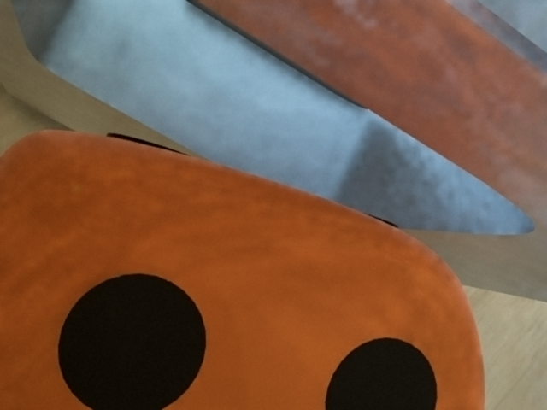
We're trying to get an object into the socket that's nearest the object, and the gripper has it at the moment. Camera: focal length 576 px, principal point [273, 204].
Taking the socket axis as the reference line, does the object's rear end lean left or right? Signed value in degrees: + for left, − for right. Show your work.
Leading end at [239, 184]
30 mm back along its center line: [193, 336]
If it were straight, that would be at [167, 328]
The difference has a component of 27.2 px right
At about 5.35 px/mm, that's 27.2 / 5.35 = 5.1 mm
Its rear end leans asin(5.1 / 30) = 10° that way, so its leading end points left
Answer: -10

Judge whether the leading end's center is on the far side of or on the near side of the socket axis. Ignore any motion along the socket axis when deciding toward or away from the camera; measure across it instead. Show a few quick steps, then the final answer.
Leading end at [239, 184], socket at [232, 128]
Gap along the axis ≈ 8.1 mm
Pushed straight in, it lands at [257, 148]
Its miss has a component of 6.3 px to the far side
Scale that way ≈ 1.21 px/mm
Offset = 6.3 / 1.21 = 5.2 mm
Answer: Far side

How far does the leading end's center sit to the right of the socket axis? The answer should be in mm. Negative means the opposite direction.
6.0

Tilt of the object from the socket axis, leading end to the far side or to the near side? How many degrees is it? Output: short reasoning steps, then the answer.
If it were straight, the object would be seen about 81° from end-on
It's seen about 85° from end-on
Its rear end leans 85 - 81 = 4° to the far side, so its leading end points to the near side
Answer: 4 deg to the near side
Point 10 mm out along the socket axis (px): [207, 175]
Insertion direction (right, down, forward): [0.43, -0.89, 0.15]
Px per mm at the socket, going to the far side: 1.3
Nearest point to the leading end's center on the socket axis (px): [212, 166]
